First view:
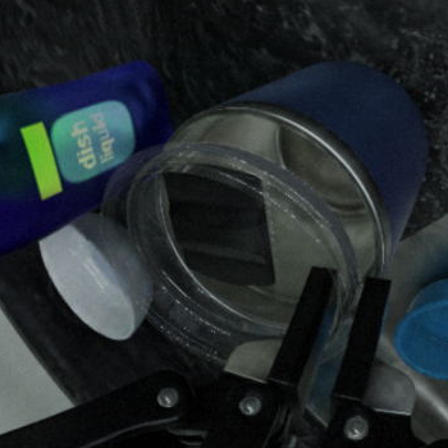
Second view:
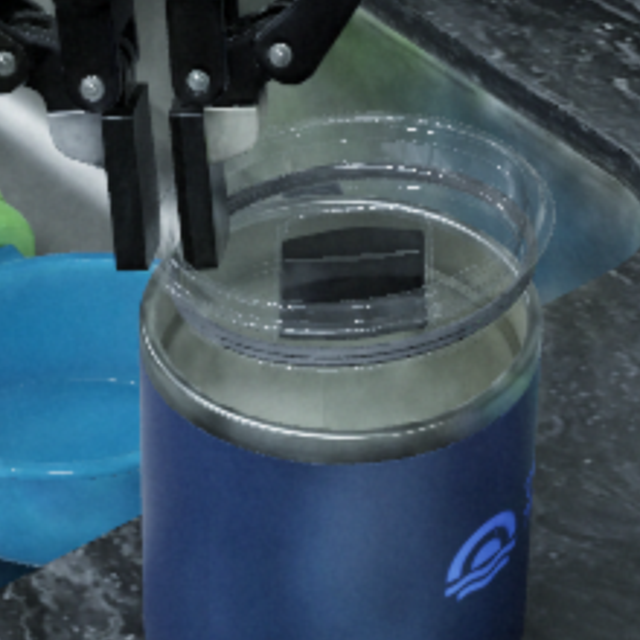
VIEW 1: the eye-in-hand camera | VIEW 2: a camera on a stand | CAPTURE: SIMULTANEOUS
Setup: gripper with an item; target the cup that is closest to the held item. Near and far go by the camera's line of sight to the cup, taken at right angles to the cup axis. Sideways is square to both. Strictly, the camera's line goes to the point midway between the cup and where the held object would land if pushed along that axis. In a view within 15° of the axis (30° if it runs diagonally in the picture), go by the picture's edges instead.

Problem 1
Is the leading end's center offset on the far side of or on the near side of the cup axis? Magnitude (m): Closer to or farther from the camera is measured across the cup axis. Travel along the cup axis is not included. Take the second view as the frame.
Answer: 0.003 m to the far side
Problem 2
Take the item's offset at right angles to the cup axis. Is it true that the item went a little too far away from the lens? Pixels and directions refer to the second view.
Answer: Yes
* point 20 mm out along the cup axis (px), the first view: [220, 266]
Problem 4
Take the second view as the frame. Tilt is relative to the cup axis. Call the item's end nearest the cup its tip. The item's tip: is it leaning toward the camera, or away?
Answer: toward
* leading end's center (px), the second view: [356, 277]
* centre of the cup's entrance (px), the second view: [342, 309]
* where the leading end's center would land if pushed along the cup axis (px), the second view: [355, 301]
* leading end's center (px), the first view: [237, 251]
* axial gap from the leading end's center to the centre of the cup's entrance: 0.007 m
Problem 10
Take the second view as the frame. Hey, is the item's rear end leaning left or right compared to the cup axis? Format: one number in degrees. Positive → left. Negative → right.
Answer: 6
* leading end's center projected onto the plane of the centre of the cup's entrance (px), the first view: [247, 241]
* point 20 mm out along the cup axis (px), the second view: [344, 237]
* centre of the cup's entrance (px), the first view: [253, 235]
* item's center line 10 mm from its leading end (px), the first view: [223, 269]
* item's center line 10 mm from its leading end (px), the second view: [352, 239]
